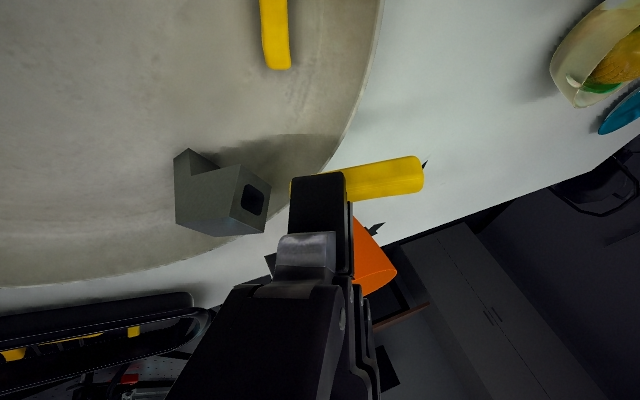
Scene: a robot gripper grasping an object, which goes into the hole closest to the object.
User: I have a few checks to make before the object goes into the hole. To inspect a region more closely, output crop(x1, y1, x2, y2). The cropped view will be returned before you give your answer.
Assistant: crop(200, 50, 450, 300)
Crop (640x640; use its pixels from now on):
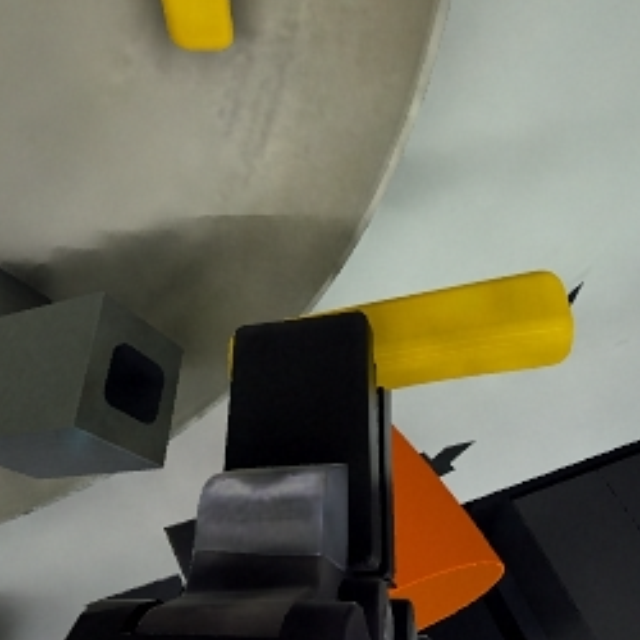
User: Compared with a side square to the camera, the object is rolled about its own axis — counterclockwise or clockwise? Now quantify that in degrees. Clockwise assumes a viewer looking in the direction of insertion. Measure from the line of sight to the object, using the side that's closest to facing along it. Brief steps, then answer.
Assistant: Across its leading end, its midline runs from (235, 398) to (236, 345)
Square to the camera, that would run from (241, 400) to (230, 342)
So it's rolled about 30° clockwise
Answer: 30° clockwise
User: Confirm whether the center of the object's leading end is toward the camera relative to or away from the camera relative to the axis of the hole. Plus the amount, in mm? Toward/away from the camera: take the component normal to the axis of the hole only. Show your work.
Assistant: Leading end at (236, 371), hole at (136, 384)
Gap along the axis ≈ 21.9 mm
Pushed straight in, it lands at (137, 387)
Its miss has a component of 0.5 px away from the camera
Scale that way ≈ 3.64 px/mm
Offset = 0.5 / 3.64 = 0.1 mm
Answer: 0.1 mm away
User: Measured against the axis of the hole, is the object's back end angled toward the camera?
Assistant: No
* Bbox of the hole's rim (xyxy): [104, 343, 164, 424]
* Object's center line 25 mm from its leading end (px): (380, 347)
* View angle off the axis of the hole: 49°
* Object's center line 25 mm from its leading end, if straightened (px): (372, 349)
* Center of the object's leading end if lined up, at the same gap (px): (235, 368)
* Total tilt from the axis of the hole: 12°
